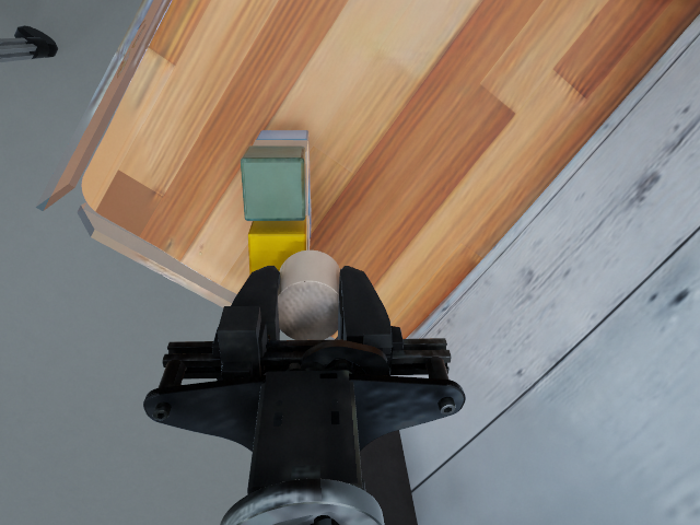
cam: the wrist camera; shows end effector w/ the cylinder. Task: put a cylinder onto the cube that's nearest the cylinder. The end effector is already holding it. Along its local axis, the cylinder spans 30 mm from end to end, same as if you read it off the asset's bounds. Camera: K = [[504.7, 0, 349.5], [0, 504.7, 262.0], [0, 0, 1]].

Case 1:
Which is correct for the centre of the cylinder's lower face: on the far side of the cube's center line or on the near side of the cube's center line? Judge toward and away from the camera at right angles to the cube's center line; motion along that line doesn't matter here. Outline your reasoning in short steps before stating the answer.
Leading end at [310, 278], cube at [277, 261]
Gap along the axis ≈ 22.2 mm
Pushed straight on, it lands at [311, 258]
Its miss has a component of 6.5 px to the near side
Scale that way ≈ 1.85 px/mm
Offset = 6.5 / 1.85 = 3.5 mm
So: near side
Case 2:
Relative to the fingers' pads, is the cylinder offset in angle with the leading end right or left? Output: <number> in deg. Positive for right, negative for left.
0
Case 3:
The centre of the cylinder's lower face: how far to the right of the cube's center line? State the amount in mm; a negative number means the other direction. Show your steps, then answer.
Leading end at [310, 278], cube at [277, 261]
Gap along the axis ≈ 22.2 mm
Pushed straight on, it lands at [311, 258]
Its miss has a component of 33.3 px right
Scale that way ≈ 2.05 px/mm
Offset = 33.3 / 2.05 = 16.2 mm
So: 16.2
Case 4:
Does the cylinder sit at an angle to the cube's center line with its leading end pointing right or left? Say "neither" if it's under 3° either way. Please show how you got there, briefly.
Leading end at [310, 278]
30 mm back along its center line: [309, 312]
If it were straight, that would be at [309, 312]
The difference has a component of 0.2 px right
At about 2.52 px/mm, that's 0.2 / 2.52 = 0.1 mm
Its back end leans asin(0.1 / 30) = 0° that way
So: neither
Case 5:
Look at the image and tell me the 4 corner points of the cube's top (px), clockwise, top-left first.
[246, 234], [306, 234], [306, 286], [249, 286]
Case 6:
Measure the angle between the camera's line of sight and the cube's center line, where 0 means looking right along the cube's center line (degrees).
25°
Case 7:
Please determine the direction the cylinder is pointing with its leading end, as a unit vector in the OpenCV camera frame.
[-0.06, -0.43, 0.90]
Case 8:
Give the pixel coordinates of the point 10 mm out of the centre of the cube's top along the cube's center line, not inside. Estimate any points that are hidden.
[275, 269]
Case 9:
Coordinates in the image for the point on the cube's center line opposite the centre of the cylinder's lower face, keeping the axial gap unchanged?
[273, 281]
